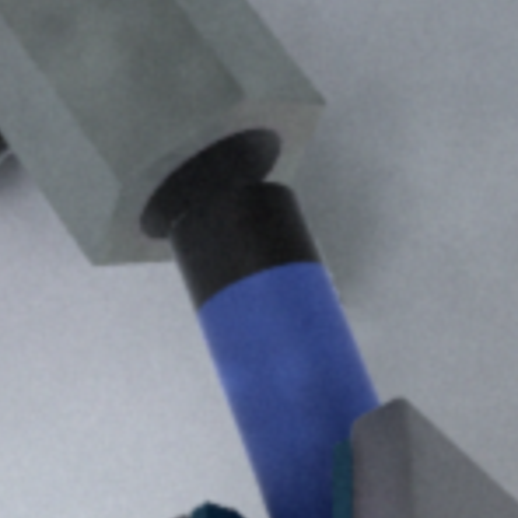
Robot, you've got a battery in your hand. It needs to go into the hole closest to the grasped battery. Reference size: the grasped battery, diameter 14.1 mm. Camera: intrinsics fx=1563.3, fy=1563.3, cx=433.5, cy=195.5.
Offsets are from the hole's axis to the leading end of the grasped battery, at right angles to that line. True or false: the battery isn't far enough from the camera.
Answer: True

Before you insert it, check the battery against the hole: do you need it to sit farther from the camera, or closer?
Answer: Farther

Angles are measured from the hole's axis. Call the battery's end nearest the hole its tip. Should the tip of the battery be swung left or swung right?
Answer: It should be swung left.

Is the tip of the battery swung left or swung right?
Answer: It's swung right.

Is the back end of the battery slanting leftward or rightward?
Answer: It slants leftward.
